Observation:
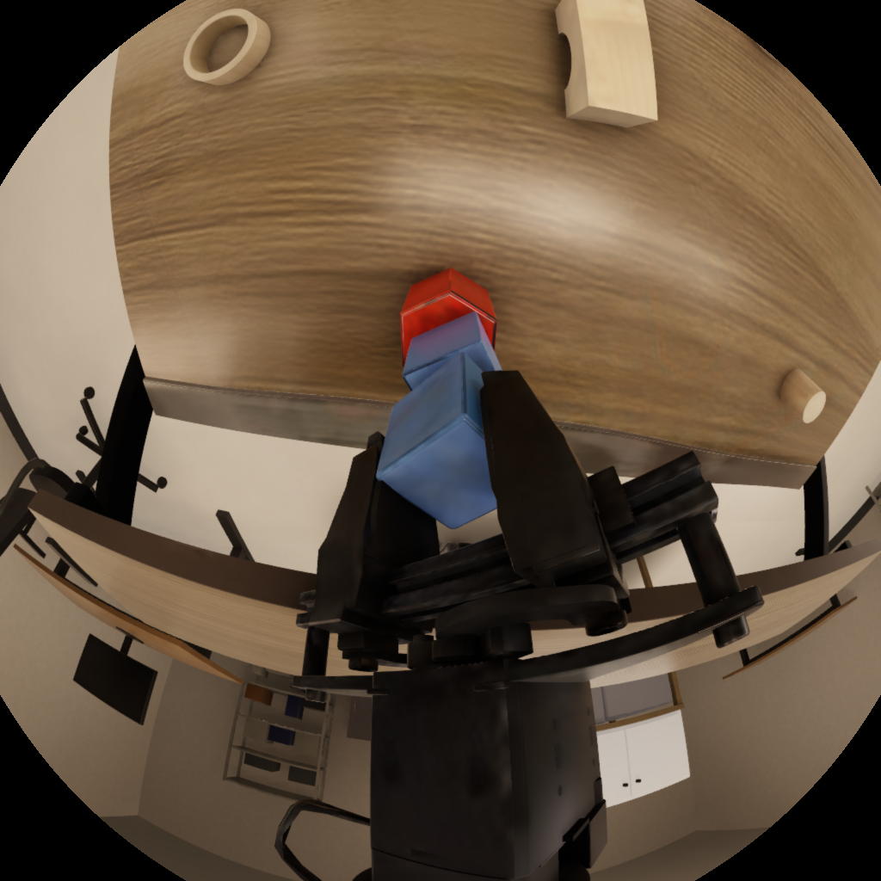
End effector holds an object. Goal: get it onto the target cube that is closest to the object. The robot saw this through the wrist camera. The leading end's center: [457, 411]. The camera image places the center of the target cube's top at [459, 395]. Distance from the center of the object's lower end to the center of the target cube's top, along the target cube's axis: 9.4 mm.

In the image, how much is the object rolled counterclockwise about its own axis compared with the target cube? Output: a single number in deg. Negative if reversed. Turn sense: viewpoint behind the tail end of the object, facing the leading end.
17
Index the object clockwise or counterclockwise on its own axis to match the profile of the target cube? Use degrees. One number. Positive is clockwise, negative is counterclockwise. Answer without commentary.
17
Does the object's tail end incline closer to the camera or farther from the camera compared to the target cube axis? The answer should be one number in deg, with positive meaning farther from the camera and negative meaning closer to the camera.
1
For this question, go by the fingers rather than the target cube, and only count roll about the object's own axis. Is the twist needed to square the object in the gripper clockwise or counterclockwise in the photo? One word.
clockwise
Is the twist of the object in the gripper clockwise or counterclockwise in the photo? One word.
counterclockwise
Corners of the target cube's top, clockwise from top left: [399, 374], [481, 340], [514, 414], [440, 440]
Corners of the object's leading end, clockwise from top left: [389, 408], [462, 350], [524, 416], [453, 461]
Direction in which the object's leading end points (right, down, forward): [0.04, -0.65, 0.76]
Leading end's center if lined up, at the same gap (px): [459, 411]
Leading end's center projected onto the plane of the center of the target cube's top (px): [457, 395]
